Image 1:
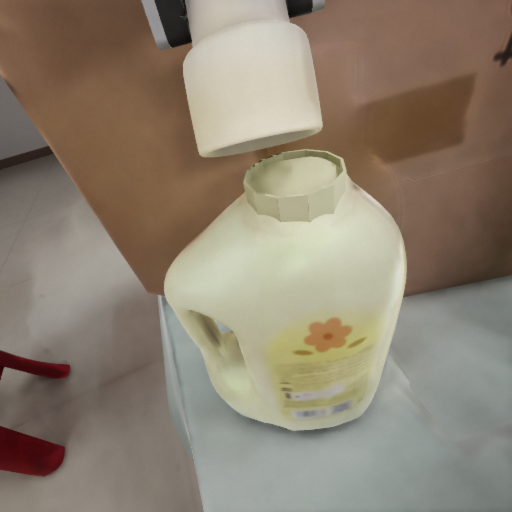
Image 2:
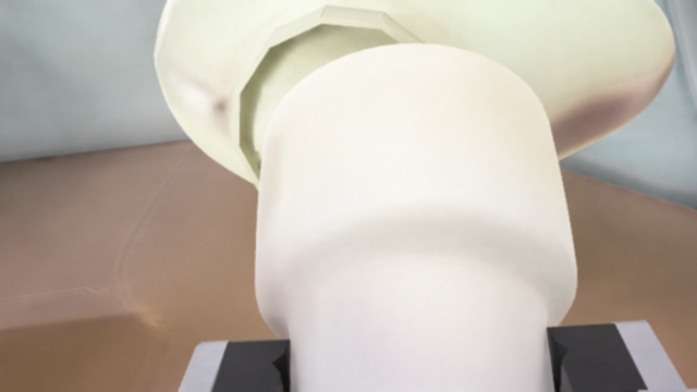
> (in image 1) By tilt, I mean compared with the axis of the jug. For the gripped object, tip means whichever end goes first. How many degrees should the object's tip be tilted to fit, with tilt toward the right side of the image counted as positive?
-2°

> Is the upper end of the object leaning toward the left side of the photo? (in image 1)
Yes

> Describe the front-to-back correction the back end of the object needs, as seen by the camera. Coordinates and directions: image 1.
Leaning toward the camera

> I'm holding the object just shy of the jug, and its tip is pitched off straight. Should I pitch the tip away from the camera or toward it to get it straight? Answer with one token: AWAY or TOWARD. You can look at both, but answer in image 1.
AWAY

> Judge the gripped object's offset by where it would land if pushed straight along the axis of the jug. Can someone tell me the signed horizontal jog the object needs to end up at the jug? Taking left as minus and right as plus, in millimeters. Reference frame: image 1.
+14 mm

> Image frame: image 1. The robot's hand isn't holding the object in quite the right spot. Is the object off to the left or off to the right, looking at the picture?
It's off to the left.

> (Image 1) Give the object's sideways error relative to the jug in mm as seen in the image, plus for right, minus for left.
-14 mm
